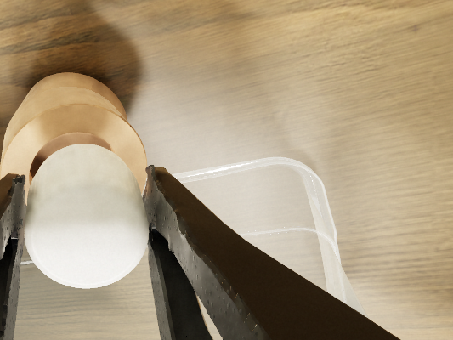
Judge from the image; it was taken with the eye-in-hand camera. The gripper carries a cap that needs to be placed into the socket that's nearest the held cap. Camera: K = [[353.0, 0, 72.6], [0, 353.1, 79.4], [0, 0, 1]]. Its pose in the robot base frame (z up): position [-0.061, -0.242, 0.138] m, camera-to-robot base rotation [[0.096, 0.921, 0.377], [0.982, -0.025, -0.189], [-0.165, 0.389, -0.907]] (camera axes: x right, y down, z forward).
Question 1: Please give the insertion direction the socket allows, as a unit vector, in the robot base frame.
[0.16, -0.31, -0.94]

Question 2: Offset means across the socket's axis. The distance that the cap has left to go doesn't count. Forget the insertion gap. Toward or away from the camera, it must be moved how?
Away from the camera

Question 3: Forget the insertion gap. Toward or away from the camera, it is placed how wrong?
Too much toward the camera

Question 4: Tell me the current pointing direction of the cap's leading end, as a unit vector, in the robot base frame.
[0.17, -0.19, -0.97]

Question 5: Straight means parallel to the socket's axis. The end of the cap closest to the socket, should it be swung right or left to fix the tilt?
It should be swung left.

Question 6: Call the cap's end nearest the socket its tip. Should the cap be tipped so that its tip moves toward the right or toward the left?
Its tip should move toward the left.

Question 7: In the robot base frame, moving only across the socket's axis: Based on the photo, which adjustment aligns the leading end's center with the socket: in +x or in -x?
+x

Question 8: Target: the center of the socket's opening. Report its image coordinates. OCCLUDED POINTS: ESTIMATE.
(75, 176)

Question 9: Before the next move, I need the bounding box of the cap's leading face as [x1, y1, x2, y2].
[33, 143, 133, 234]

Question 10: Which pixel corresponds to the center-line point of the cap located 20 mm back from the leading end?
(86, 234)

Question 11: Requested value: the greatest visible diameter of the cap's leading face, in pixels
100 px

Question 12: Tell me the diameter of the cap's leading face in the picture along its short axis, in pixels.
91 px

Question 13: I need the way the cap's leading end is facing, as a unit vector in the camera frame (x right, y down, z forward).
[-0.01, -0.22, 0.98]

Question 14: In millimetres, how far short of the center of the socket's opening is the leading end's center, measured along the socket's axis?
17.6 mm

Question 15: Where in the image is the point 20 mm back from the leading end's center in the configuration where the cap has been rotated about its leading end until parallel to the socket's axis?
(97, 233)

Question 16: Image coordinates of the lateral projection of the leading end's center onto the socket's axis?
(84, 204)

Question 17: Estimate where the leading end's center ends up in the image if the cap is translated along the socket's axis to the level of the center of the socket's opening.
(74, 163)
